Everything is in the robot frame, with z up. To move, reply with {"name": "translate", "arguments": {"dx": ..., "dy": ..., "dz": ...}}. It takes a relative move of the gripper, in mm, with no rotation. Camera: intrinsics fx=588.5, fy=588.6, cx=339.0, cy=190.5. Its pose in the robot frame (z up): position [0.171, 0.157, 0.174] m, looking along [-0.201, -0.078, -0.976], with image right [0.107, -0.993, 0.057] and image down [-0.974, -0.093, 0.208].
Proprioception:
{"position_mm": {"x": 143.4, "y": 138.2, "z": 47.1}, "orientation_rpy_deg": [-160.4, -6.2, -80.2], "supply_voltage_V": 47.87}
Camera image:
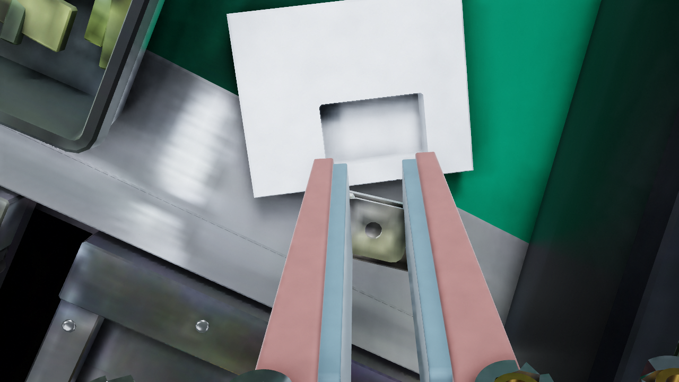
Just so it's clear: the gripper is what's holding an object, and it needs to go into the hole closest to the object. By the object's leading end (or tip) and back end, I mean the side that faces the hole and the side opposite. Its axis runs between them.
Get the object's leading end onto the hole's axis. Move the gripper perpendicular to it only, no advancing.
{"name": "translate", "arguments": {"dx": 21.3, "dy": -1.7, "dz": 0.0}}
